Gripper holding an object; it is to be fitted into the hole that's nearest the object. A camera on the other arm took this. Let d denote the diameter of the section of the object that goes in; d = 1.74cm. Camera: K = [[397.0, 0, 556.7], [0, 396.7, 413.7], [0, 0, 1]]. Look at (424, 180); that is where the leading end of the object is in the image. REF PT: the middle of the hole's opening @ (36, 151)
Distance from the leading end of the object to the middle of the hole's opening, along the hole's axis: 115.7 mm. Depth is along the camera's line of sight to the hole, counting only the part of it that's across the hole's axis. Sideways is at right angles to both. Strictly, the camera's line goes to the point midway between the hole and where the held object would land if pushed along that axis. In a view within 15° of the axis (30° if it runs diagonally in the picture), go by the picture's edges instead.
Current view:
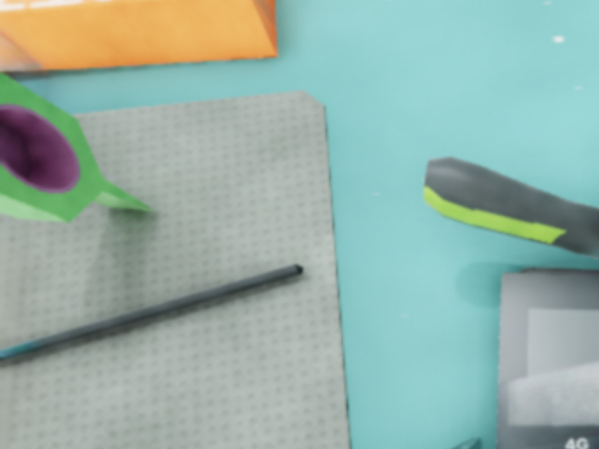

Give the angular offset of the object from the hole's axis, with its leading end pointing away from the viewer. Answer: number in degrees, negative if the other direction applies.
-9

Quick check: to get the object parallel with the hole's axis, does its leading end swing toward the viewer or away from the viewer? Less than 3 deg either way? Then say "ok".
Away

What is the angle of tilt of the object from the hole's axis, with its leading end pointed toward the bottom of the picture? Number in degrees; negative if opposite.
-12

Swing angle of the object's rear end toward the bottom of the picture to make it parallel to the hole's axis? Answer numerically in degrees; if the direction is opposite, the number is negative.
-12

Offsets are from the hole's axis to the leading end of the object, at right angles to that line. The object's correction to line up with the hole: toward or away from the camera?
Toward

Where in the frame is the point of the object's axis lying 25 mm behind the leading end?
(504, 204)

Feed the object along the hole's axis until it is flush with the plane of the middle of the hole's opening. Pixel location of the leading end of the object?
(38, 150)

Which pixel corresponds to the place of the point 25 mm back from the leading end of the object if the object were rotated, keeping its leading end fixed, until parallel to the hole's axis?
(505, 186)

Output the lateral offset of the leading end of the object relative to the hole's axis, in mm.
0.7 mm
